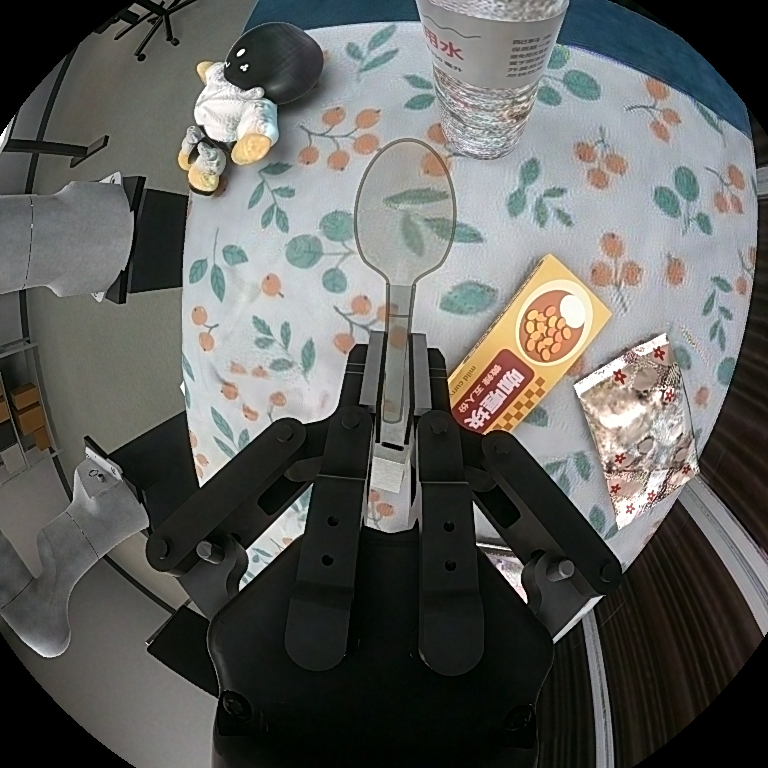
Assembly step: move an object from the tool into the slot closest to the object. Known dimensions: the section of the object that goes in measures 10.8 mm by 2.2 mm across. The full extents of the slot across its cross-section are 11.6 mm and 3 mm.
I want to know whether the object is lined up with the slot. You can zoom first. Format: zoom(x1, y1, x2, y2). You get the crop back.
zoom(320, 370, 440, 490)
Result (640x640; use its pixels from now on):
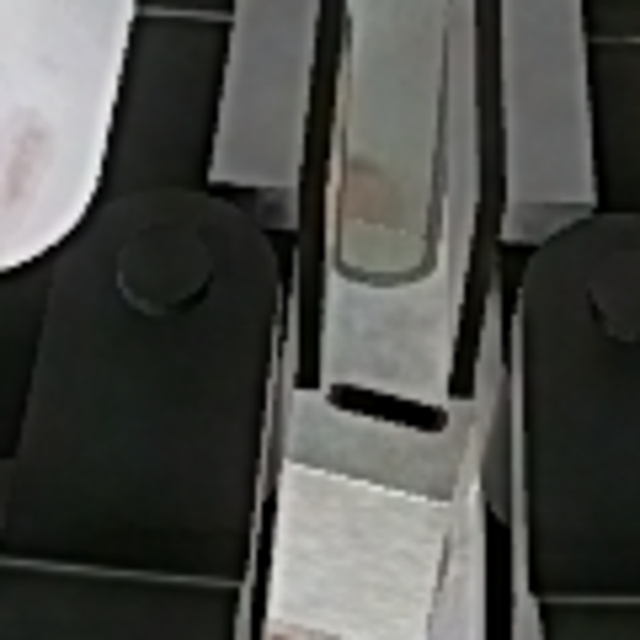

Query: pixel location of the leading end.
(380, 283)

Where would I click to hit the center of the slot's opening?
(387, 407)

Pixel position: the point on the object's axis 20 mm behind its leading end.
(388, 167)

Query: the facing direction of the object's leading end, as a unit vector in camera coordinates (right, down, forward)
[-0.02, 0.62, 0.79]

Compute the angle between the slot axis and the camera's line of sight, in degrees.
28

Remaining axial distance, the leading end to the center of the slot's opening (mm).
29 mm

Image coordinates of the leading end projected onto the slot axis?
(402, 268)

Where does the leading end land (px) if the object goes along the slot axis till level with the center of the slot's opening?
(367, 420)

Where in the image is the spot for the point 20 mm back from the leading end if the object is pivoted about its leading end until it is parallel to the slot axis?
(390, 163)

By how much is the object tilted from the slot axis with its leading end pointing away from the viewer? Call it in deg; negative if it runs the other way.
1

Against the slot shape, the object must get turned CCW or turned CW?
CW

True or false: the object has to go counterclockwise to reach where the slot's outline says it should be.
False.
